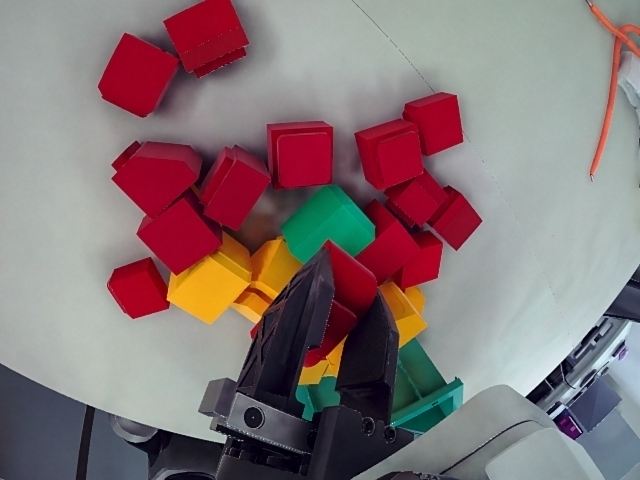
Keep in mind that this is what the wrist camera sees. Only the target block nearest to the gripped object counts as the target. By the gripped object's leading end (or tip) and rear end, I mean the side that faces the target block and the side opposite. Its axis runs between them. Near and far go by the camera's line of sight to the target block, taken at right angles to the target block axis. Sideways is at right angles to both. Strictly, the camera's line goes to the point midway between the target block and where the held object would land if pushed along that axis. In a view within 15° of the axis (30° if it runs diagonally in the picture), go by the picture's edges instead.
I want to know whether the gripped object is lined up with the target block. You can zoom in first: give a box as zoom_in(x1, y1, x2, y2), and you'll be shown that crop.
zoom_in(200, 120, 440, 360)
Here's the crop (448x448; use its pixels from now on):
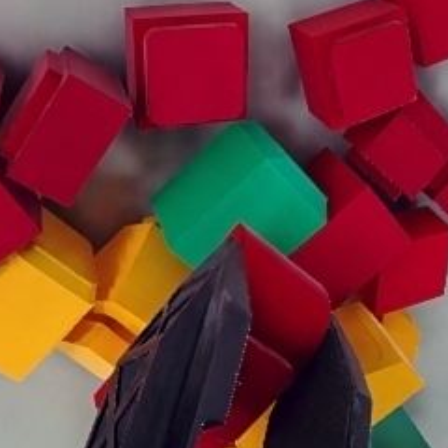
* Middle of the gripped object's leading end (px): (207, 342)
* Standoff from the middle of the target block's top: 22.3 mm
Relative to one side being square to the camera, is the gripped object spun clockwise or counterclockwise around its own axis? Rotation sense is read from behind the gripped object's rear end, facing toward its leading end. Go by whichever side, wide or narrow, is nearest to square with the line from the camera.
Counterclockwise
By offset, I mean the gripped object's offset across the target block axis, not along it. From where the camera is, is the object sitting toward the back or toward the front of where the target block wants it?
back
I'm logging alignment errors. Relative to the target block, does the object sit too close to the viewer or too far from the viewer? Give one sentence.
It sits too far from the viewer.
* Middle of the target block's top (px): (252, 232)
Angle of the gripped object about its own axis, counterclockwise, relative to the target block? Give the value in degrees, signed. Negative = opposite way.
5.9
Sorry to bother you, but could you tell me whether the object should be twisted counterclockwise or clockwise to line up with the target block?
Clockwise
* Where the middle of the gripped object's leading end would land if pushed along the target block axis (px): (188, 294)
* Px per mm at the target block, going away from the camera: 2.8
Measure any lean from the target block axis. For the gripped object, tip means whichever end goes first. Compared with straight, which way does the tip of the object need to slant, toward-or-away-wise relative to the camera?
Toward the camera
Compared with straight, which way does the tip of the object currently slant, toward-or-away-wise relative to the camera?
Away from the camera
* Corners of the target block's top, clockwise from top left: (168, 246), (270, 154), (329, 219), (236, 301)
